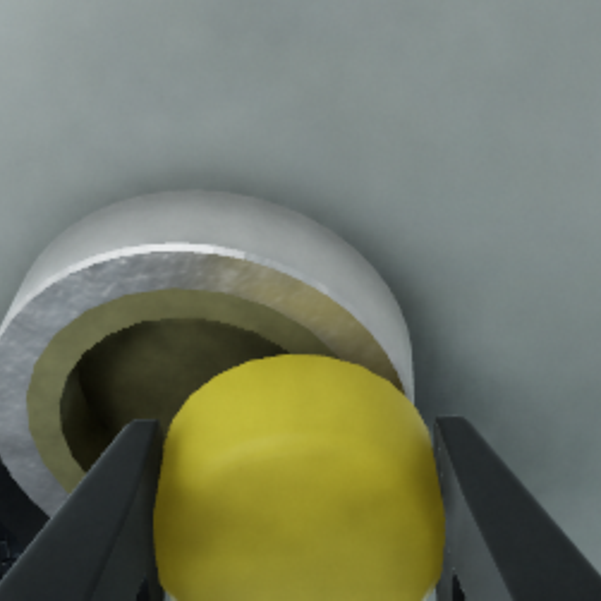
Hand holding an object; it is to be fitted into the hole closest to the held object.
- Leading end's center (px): (297, 468)
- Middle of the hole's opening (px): (196, 428)
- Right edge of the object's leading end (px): (432, 482)
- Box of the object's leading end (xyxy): [162, 354, 434, 571]
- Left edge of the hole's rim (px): (59, 408)
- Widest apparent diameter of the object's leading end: 273 px
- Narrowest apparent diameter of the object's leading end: 216 px
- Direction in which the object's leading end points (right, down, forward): [0.00, -0.39, 0.92]
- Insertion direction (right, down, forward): [0.08, -0.47, 0.88]
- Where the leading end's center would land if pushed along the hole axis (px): (299, 446)
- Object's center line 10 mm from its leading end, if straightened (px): (291, 544)
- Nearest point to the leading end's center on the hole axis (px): (191, 449)
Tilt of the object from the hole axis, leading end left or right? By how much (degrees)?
Left, 3°
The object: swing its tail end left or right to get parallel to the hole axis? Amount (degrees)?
Left, 3°
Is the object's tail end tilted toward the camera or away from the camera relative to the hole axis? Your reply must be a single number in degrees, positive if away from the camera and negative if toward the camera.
-5
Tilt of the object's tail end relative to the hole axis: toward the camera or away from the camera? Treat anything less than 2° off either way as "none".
Toward
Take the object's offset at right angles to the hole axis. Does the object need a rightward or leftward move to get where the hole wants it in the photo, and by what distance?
Leftward, 11.4 mm
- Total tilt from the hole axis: 6°
